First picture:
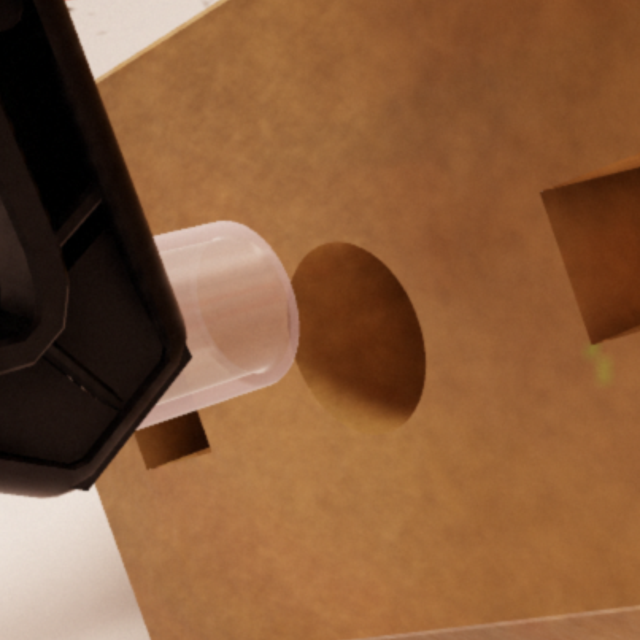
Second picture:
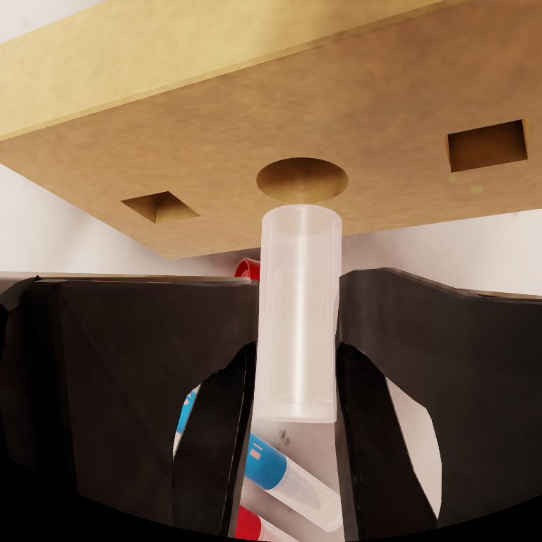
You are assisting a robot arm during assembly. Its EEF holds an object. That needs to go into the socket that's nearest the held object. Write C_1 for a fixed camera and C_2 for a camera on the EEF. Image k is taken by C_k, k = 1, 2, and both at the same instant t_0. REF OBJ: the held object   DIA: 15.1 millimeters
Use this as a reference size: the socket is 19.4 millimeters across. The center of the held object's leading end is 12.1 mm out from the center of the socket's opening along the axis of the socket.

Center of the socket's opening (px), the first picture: (353,339)
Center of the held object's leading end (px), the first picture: (242,304)
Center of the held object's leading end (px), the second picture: (301,221)
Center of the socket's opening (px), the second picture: (302,182)
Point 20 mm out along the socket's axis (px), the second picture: (300,272)
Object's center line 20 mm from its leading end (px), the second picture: (299,324)
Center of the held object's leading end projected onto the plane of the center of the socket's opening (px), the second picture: (302,166)
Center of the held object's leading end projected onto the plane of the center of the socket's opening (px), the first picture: (349,274)
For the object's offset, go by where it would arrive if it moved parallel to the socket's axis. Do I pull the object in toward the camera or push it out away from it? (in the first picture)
Push it out away from the camera, 2 mm.
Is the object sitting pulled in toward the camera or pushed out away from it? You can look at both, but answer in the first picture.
Pulled in toward the camera, 2 mm.
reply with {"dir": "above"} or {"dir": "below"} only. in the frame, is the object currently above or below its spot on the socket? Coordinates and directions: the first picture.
{"dir": "above"}
